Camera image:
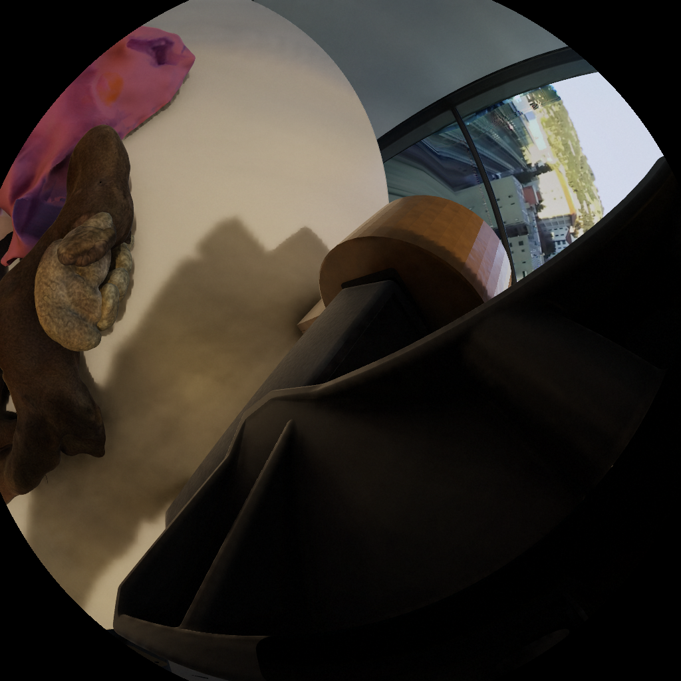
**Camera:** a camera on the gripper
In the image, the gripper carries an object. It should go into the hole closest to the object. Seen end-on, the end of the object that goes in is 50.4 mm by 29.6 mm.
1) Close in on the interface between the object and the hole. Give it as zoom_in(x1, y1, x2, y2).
zoom_in(280, 190, 520, 430)
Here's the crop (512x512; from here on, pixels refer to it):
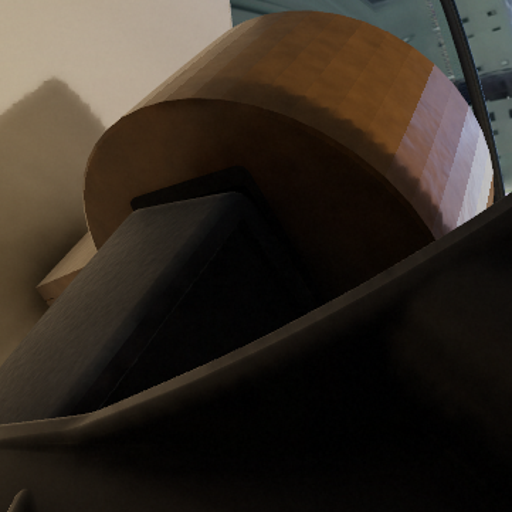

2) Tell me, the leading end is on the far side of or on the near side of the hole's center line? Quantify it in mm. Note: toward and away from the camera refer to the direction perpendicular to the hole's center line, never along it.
12 mm to the near side

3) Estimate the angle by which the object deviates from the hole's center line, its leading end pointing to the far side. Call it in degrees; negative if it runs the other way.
-6

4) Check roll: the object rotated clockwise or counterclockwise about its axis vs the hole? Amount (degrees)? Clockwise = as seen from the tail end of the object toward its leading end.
1° clockwise

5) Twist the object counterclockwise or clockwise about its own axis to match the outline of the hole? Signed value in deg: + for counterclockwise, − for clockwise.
+1

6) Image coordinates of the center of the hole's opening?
(250, 290)

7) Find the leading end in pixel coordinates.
(254, 284)

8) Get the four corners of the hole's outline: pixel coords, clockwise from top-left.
(141, 211), (245, 183), (352, 370), (251, 365)

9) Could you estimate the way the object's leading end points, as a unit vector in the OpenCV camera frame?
[0.58, -0.74, 0.34]

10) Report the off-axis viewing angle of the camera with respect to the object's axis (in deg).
59

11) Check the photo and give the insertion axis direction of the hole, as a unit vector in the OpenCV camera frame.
[0.56, -0.71, 0.43]

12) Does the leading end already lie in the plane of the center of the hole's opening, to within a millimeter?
no

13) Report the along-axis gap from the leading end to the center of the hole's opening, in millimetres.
7

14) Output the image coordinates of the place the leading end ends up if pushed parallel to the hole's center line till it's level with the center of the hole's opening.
(268, 262)
